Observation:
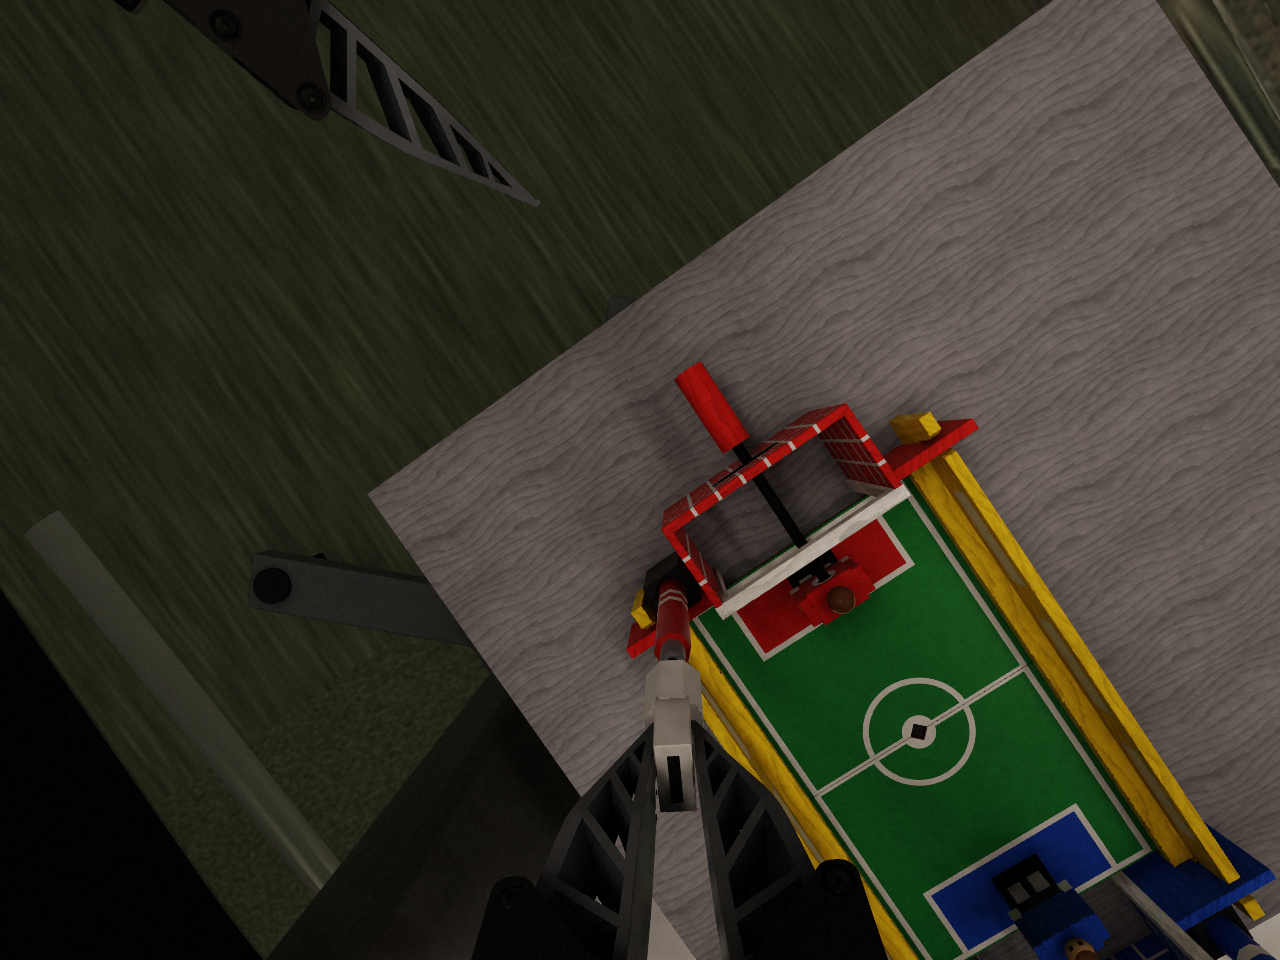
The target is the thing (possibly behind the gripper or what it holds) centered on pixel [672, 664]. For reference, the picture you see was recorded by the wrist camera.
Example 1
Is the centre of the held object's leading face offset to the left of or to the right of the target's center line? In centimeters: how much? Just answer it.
0.02 cm right
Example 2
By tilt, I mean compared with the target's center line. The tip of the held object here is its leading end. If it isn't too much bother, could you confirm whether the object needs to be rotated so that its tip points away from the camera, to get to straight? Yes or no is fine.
Yes
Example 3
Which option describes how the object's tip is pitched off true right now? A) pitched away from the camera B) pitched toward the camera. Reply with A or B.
B
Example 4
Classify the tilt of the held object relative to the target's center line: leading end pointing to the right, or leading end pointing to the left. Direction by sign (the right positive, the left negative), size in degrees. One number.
-1
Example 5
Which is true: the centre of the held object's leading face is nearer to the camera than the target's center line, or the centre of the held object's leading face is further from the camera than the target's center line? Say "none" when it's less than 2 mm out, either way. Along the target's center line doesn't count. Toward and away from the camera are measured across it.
none
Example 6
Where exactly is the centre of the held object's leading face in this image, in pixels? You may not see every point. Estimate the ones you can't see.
(673, 682)
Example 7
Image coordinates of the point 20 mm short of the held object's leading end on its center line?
(674, 728)
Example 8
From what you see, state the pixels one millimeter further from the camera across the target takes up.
3.1
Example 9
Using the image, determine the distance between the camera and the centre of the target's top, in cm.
20.8 cm
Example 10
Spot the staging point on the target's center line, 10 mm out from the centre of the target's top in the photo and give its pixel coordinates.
(672, 675)
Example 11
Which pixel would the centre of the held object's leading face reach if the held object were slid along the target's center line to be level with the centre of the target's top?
(673, 666)
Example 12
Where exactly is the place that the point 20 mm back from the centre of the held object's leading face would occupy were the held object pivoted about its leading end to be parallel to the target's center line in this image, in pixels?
(673, 711)
